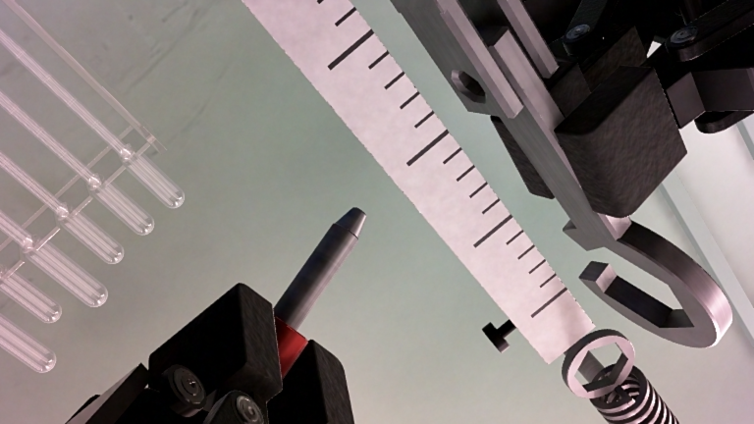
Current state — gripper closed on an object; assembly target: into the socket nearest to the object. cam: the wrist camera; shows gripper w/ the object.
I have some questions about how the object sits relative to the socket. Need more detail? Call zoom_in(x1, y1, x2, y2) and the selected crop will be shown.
zoom_in(190, 0, 560, 370)
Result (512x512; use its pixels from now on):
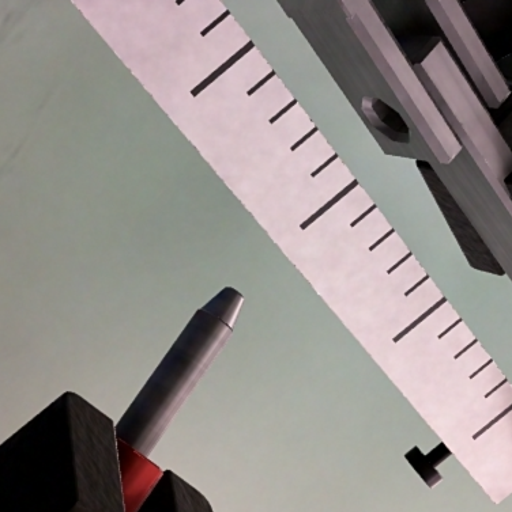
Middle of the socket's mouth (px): (386, 119)
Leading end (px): (235, 292)
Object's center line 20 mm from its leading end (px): (136, 434)
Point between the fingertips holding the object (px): (80, 482)
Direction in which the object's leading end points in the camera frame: [0.56, -0.80, 0.21]
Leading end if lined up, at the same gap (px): (245, 275)
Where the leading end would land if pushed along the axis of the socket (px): (368, 144)
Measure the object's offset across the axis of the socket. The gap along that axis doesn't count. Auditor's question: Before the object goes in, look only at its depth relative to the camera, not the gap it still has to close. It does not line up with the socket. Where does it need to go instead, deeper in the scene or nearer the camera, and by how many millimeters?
Nearer the camera, 8.8 mm
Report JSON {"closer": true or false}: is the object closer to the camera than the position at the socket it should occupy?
{"closer": false}
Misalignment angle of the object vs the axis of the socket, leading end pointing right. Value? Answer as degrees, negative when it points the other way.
-7
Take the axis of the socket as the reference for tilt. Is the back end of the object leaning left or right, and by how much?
Right, 7°
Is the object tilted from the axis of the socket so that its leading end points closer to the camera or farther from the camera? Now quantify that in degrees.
Closer, 2°
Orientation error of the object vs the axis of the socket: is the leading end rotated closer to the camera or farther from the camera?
Closer
